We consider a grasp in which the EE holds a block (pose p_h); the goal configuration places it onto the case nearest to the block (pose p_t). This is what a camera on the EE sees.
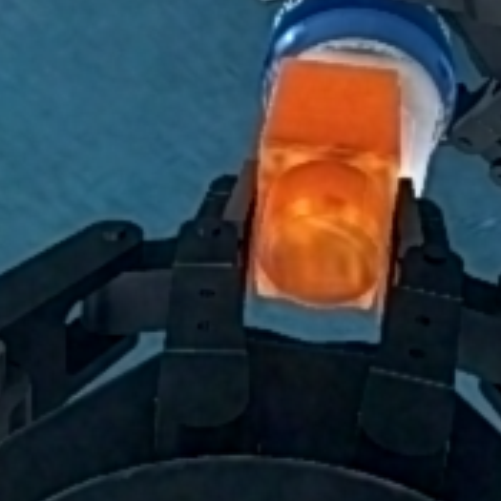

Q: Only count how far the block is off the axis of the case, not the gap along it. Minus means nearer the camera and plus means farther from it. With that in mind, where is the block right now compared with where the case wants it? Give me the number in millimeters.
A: -5 mm

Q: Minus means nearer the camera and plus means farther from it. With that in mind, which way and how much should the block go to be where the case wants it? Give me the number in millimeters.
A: +5 mm

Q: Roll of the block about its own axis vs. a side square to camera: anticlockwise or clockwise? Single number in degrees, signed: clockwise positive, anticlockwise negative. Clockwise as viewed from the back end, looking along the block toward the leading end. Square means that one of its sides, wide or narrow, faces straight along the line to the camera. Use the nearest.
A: 0.1

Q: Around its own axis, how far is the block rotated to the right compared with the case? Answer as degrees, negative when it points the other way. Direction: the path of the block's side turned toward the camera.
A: -0.3

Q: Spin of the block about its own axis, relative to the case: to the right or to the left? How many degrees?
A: left, 0.3 deg

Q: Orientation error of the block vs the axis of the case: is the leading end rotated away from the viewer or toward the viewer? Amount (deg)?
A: away, 4.9 deg

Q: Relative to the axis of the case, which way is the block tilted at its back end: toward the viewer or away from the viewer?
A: toward

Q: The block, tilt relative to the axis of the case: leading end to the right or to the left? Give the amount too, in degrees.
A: left, 1.3 deg

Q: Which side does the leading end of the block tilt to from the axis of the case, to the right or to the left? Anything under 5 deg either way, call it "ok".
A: ok

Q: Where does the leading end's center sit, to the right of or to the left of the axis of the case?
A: left

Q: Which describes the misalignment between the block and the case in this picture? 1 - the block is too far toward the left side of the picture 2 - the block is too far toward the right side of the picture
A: 1
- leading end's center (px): (329, 163)
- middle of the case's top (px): (350, 158)
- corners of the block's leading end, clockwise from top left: (283, 55), (399, 68), (370, 258), (268, 246)
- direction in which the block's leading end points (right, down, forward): [0.09, -0.44, 0.89]
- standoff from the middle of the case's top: 9 mm
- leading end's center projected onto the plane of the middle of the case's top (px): (332, 142)
